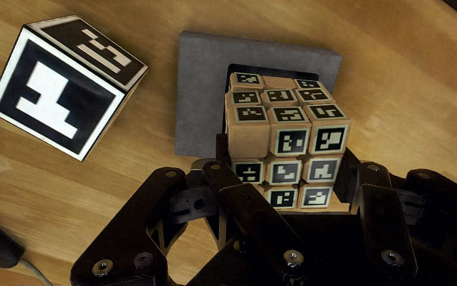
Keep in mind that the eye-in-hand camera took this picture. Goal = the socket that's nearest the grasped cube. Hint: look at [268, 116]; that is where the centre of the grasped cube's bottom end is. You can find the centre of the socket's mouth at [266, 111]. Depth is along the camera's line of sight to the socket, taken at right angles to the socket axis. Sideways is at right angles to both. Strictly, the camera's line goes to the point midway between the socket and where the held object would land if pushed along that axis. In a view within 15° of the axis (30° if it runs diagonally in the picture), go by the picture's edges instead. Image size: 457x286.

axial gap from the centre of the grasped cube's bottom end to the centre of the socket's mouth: 9.9 mm
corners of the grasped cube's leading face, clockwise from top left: [230, 71], [323, 80], [300, 153], [221, 147]
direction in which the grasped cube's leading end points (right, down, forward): [-0.01, -0.58, 0.82]
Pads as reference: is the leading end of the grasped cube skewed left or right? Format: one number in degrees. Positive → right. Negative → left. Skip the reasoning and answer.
0
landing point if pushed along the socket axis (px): [266, 110]
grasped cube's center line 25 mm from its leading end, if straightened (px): [275, 133]
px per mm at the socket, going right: 1.5
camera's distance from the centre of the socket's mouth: 20.1 cm
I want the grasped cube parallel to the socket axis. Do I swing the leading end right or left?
left
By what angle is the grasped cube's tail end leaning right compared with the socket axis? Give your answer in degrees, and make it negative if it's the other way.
-3
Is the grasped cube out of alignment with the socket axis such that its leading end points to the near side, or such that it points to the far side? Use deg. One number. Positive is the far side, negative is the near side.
-6
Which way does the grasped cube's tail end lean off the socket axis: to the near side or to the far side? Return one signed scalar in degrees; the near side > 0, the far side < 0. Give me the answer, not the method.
-6
